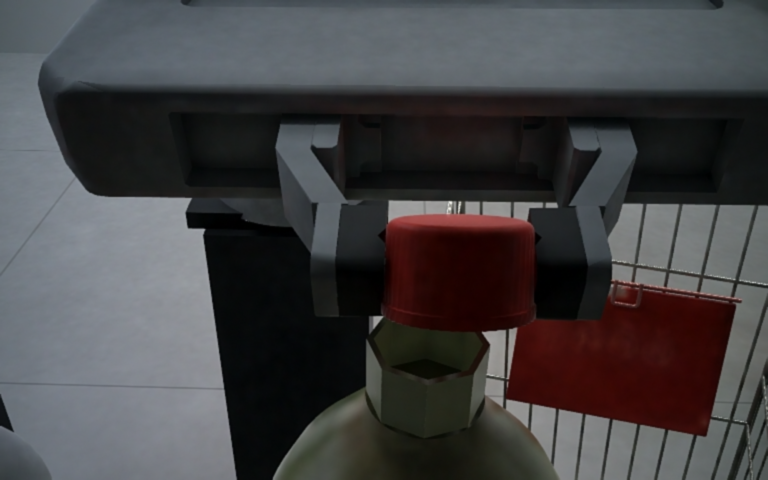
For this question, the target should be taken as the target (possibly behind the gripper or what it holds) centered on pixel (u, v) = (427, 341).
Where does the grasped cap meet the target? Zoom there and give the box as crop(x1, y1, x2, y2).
crop(330, 150, 620, 440)
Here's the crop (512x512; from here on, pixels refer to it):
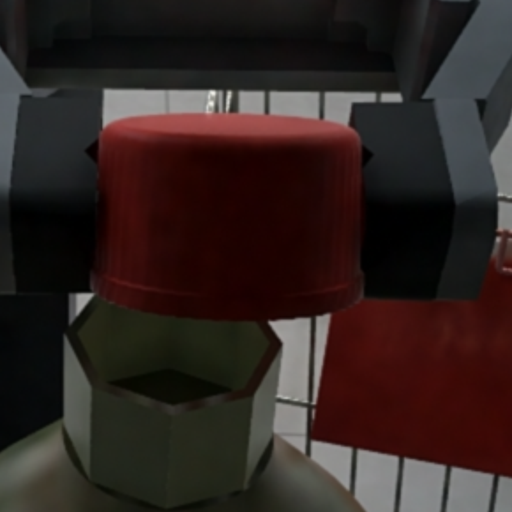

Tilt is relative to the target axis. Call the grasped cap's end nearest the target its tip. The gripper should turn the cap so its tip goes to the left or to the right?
So the tip goes to the left.

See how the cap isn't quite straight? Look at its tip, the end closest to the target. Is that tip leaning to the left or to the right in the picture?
Right

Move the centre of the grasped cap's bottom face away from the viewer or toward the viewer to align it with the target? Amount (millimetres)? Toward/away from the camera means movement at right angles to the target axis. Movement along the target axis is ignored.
0.7 mm toward

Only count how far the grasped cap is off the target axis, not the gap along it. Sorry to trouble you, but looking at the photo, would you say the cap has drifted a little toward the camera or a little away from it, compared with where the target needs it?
away

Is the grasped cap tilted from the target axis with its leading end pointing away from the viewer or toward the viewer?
Toward

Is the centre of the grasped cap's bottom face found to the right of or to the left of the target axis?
Right

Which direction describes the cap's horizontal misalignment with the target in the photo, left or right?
Right
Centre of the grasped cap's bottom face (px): [225, 289]
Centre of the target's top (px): [172, 337]
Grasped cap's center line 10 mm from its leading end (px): [227, 202]
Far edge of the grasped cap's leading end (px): [227, 261]
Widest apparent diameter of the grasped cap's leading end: 273 px
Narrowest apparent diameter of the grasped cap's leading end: 60 px
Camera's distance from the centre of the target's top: 15.9 cm
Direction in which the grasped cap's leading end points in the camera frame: [-0.01, 0.99, 0.13]
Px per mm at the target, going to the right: 8.6
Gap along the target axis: 7.3 mm
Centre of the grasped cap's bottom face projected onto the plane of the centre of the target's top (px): [221, 337]
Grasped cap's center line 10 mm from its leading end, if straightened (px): [231, 217]
